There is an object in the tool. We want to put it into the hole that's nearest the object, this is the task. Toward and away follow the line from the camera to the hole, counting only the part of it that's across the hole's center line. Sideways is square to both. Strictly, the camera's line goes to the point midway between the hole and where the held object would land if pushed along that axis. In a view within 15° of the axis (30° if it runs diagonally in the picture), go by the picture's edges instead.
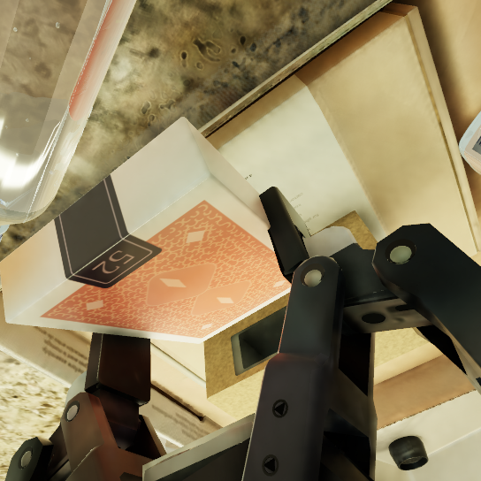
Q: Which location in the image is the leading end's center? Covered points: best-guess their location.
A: (249, 293)

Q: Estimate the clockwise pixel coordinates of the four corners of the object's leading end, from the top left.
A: (187, 309), (303, 238), (323, 274), (199, 344)

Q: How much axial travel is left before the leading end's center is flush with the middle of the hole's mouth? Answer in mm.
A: 35.1 mm

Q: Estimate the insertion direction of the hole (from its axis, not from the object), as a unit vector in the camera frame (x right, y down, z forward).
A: [0.56, 0.61, 0.56]

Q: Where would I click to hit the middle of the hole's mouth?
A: (297, 320)

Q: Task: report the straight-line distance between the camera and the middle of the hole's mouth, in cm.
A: 19.4 cm

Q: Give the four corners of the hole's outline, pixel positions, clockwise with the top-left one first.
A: (238, 334), (352, 271), (370, 303), (243, 369)

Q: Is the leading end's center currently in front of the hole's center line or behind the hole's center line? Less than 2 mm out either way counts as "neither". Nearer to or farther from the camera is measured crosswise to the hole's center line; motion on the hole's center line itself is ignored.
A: neither

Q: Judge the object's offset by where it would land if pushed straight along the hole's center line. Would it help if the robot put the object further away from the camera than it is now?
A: Yes

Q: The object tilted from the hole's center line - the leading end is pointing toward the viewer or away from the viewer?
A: Away

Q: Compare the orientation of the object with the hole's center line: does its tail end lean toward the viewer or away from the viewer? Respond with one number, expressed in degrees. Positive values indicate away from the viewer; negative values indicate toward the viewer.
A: -26
